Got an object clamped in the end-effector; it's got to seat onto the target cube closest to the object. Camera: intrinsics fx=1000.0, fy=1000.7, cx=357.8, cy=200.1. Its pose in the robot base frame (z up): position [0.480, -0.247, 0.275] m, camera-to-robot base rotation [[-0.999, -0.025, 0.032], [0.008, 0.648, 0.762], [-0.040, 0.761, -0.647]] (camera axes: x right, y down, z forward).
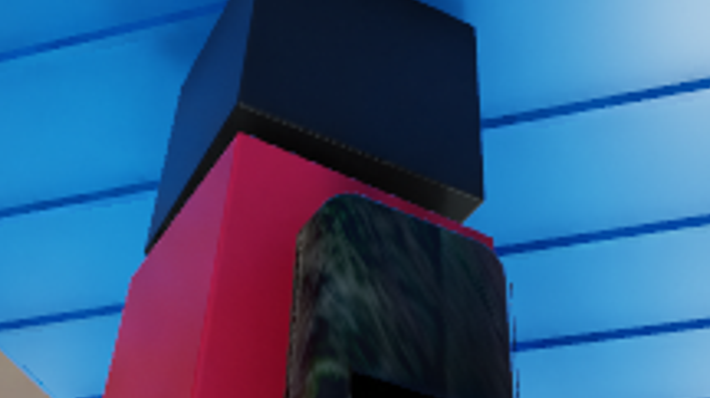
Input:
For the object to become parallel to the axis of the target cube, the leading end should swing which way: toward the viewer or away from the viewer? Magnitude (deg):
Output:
2° away

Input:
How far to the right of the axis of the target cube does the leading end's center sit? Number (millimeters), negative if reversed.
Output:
0.1

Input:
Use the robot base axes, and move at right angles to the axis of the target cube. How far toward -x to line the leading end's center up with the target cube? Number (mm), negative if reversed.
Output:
-0.3

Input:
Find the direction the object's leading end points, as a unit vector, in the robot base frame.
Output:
[-0.01, -0.02, -1.00]

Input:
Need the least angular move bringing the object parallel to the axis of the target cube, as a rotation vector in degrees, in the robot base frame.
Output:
[1, -1, 0]

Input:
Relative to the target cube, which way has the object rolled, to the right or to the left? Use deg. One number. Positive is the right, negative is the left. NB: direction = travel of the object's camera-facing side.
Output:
2

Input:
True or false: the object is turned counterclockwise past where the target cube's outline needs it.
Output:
False

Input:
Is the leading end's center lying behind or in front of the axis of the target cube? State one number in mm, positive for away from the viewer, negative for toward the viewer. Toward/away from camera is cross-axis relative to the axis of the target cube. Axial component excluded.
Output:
-2.5

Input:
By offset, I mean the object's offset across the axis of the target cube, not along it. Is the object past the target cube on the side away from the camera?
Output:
No

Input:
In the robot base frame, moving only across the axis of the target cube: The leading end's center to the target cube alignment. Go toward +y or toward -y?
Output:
+y

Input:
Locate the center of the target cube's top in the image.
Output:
(306, 230)

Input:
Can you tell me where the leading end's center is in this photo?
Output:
(304, 257)

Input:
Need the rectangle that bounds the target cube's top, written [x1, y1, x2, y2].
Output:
[140, 101, 488, 328]

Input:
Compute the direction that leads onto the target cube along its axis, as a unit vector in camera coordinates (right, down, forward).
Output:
[0.04, -0.76, 0.65]

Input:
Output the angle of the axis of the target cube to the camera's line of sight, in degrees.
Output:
52

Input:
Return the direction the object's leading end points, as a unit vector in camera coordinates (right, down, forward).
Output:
[0.05, -0.78, 0.63]

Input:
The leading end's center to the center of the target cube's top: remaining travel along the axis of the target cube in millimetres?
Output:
6.6 mm

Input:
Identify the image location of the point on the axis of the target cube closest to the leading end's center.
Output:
(303, 269)

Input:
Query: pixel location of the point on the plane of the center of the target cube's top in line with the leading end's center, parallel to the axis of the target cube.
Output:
(308, 218)
